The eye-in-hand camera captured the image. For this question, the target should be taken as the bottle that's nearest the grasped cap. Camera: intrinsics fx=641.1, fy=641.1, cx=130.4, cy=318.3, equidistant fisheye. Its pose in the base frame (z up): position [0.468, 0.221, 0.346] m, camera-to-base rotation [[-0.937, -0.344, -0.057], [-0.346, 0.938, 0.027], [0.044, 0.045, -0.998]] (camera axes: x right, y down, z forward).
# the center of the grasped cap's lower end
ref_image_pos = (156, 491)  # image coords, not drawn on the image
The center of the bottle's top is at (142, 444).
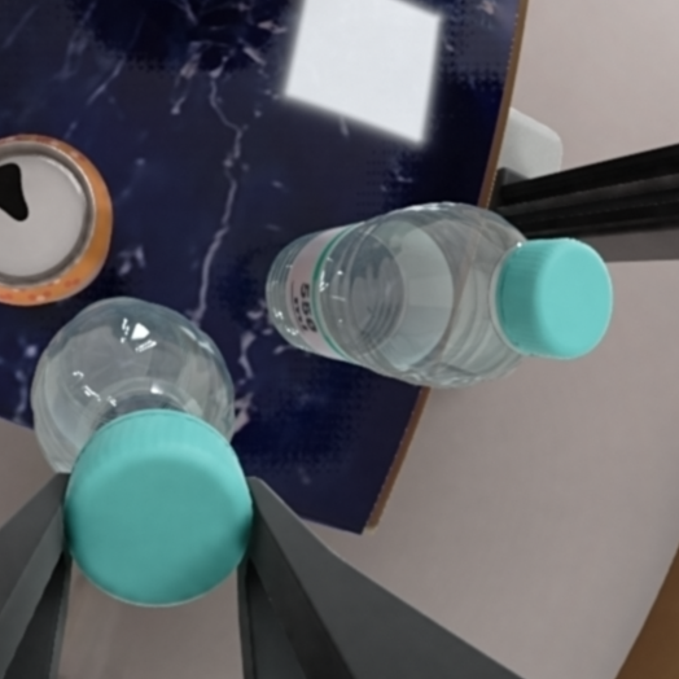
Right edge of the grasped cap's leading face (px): (242, 491)
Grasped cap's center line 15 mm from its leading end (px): (158, 527)
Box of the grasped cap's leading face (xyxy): [69, 408, 242, 567]
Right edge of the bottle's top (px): (210, 443)
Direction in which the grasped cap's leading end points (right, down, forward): [0.02, -0.12, 0.99]
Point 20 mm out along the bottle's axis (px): (149, 467)
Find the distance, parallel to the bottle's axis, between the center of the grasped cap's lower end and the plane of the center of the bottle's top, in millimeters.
Unclear from nearly end-on: probably 24 to 40 mm. A side view would help.
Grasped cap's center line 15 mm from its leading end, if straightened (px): (164, 520)
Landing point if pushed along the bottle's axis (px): (143, 444)
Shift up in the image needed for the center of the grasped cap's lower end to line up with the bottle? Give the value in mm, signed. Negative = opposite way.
0.0
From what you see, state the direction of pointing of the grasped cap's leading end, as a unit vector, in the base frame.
[-0.03, -0.09, -1.00]
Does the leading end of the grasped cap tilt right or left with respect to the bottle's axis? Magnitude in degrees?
Right, 4 degrees
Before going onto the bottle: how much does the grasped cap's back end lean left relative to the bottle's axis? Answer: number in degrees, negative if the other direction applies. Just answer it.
4
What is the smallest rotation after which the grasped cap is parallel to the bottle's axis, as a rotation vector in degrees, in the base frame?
[5, -2, 0]
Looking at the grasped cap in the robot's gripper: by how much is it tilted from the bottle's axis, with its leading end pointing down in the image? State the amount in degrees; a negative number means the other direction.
-4
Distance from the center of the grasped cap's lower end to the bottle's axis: 0.2 mm
